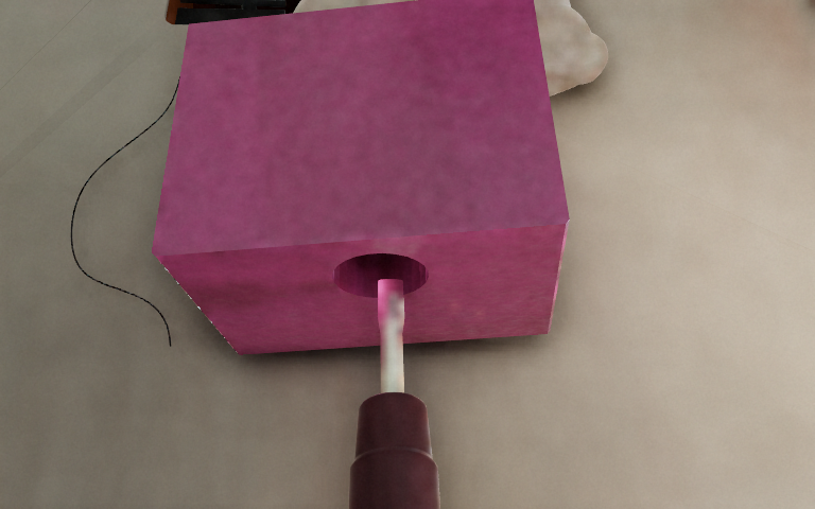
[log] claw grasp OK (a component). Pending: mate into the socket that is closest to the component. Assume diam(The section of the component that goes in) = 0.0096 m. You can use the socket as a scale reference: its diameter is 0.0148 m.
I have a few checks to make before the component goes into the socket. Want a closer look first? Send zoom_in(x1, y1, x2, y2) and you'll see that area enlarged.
zoom_in(250, 220, 520, 490)
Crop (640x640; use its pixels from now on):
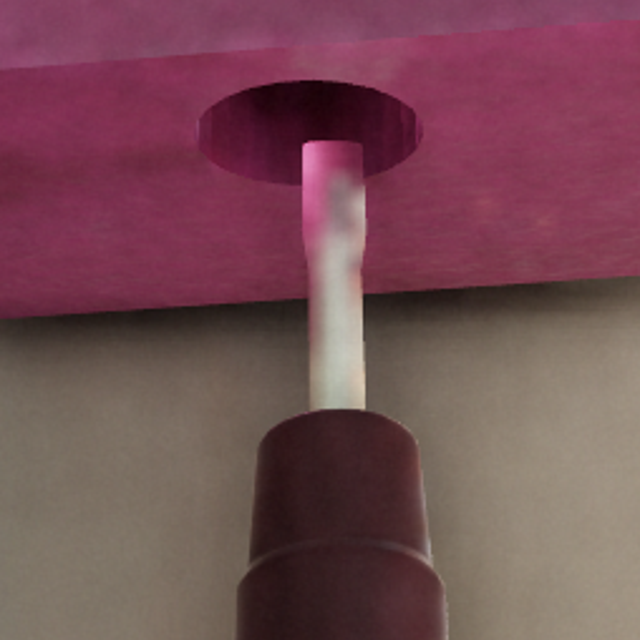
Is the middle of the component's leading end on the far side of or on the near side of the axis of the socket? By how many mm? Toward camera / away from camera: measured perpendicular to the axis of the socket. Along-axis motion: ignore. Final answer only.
0.3 mm to the far side
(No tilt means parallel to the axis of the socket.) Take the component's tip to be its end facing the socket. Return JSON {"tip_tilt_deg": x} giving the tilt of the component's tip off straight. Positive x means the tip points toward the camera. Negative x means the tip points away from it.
{"tip_tilt_deg": -12}
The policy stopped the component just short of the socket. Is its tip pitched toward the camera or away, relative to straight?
Its tip is pitched away from the camera.
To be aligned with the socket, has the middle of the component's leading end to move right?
No
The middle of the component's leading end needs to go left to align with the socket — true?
Yes
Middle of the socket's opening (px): (308, 135)
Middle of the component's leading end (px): (332, 144)
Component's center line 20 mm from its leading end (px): (337, 414)
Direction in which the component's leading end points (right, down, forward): [-0.03, -0.75, 0.66]
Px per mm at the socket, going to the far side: 7.1
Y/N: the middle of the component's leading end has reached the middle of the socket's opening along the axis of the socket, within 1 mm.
Yes
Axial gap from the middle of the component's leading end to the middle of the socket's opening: 0.5 mm
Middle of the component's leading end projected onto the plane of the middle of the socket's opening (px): (332, 137)
